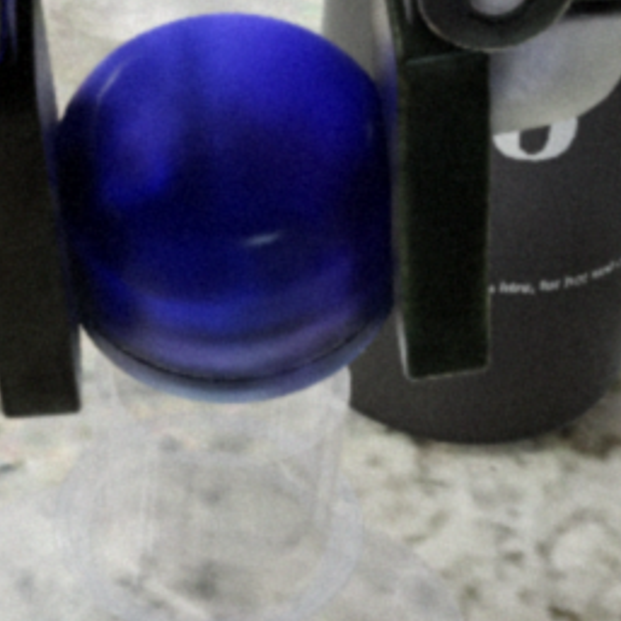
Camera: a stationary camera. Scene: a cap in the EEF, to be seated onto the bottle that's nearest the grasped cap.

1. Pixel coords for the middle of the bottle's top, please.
(223, 375)
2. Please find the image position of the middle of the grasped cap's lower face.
(234, 261)
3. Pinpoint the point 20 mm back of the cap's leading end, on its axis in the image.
(223, 127)
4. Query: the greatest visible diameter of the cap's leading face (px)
336 px
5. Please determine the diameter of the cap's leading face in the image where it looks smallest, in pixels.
276 px
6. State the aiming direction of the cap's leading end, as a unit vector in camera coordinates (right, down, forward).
[0.01, 0.55, 0.84]
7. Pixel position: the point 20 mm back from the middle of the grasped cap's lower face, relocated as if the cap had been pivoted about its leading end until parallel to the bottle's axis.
(249, 84)
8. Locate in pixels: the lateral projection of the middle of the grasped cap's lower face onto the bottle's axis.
(235, 223)
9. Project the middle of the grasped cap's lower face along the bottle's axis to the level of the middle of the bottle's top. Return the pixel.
(222, 413)
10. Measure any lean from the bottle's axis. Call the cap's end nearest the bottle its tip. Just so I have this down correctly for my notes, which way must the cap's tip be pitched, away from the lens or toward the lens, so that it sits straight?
Toward
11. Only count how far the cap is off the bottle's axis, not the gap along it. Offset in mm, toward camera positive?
5 mm
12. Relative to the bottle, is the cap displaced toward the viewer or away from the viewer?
Toward the viewer
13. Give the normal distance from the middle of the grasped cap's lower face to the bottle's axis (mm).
5 mm
